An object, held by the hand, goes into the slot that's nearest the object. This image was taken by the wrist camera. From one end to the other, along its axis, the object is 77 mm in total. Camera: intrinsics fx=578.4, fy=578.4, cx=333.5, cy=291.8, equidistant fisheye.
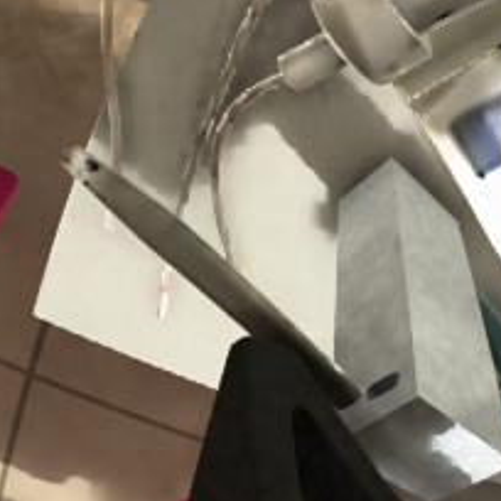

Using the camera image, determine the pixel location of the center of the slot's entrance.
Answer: (382, 386)
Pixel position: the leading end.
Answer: (354, 403)
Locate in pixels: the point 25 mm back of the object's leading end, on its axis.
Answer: (262, 325)
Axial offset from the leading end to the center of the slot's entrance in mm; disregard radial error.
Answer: 2.2 mm
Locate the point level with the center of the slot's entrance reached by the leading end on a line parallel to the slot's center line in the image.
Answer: (361, 408)
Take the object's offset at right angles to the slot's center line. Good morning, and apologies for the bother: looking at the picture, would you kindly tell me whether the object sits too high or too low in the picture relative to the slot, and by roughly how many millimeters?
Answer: Too low, by 6.3 mm
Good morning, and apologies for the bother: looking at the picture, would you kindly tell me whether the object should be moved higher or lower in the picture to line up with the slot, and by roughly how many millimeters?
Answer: Higher, by 6.3 mm
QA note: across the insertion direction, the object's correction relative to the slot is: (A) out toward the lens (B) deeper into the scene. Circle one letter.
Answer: A
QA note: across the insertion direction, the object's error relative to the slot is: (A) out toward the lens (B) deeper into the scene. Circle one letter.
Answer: B
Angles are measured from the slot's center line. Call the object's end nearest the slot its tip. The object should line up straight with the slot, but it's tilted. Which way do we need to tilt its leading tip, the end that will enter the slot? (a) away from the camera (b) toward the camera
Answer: a
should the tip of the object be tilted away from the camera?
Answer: yes
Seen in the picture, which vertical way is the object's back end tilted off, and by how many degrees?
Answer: Up, 6°
